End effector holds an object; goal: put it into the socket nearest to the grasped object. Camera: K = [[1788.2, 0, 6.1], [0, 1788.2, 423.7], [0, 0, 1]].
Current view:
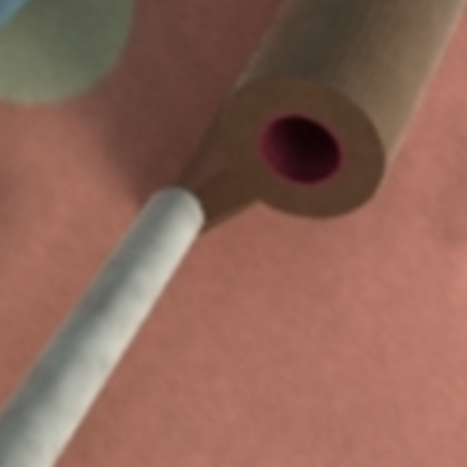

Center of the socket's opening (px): (300, 150)
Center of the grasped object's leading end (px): (180, 205)
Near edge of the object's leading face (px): (190, 186)
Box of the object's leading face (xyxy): [153, 181, 207, 229]
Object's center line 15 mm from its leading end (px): (102, 322)
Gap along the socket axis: 8 mm
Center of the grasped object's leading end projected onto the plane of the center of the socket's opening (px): (211, 150)
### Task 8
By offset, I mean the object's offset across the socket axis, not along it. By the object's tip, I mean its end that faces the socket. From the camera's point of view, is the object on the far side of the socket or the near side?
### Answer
The far side
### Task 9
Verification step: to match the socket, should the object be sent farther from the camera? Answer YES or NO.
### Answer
NO
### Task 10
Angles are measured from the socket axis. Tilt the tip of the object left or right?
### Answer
Left
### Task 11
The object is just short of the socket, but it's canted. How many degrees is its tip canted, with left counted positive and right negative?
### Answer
-3°
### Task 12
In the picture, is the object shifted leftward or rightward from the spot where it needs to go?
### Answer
It's shifted leftward.
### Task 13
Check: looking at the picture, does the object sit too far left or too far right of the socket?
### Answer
Too far left
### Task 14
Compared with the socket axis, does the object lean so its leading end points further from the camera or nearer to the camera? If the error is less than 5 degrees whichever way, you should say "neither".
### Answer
neither
